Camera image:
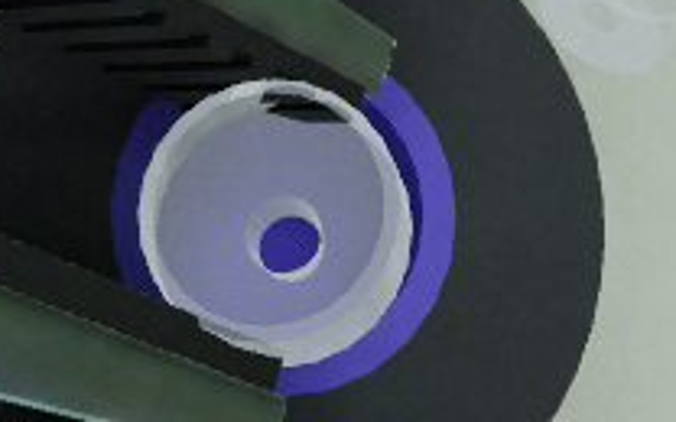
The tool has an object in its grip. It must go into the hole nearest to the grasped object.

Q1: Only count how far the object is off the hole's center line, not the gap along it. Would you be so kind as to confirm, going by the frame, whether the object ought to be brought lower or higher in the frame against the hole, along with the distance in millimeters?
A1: Higher, 4.0 mm
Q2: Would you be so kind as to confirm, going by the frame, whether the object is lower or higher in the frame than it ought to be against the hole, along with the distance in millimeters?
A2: Lower, 4.0 mm
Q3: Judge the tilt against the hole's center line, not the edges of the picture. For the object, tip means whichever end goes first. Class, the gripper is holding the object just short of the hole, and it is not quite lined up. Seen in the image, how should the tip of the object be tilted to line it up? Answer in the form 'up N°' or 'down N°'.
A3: up 5°
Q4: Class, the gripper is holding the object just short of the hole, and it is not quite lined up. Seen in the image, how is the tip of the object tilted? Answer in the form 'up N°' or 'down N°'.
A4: down 5°
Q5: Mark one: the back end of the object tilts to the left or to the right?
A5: left
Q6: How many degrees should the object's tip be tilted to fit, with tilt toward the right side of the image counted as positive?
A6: -19°
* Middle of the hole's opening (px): (287, 210)
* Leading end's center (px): (291, 248)
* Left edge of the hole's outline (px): (146, 206)
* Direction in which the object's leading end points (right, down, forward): [0.03, 0.41, 0.91]
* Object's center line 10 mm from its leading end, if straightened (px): (320, 236)
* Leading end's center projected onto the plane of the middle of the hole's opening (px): (264, 258)
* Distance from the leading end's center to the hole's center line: 4.5 mm
